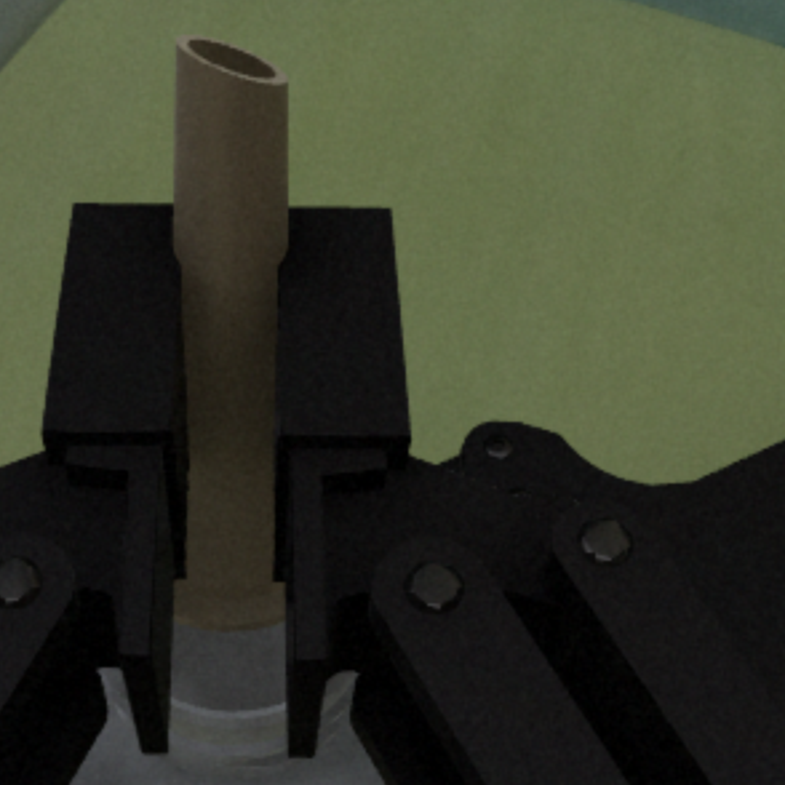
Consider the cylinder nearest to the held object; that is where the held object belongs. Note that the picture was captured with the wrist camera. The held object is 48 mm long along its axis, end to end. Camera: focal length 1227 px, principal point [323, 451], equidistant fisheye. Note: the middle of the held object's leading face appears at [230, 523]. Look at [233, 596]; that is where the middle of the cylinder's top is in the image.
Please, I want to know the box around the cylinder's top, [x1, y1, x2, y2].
[93, 480, 373, 724]
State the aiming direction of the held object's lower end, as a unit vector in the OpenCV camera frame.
[-0.06, 0.63, 0.78]
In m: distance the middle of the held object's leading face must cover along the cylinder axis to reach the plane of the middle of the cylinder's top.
0.0012 m
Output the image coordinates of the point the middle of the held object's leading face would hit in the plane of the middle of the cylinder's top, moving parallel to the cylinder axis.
[230, 530]
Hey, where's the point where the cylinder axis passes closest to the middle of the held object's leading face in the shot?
[233, 589]
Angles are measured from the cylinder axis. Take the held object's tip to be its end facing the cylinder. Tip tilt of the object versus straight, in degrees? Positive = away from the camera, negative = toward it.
-2°
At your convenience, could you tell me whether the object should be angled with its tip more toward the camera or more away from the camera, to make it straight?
Away
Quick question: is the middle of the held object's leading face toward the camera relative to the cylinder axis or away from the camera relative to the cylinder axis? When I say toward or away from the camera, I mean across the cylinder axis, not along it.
Away
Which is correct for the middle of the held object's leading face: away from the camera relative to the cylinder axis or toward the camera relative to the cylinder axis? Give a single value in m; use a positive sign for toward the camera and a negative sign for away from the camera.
-0.0065
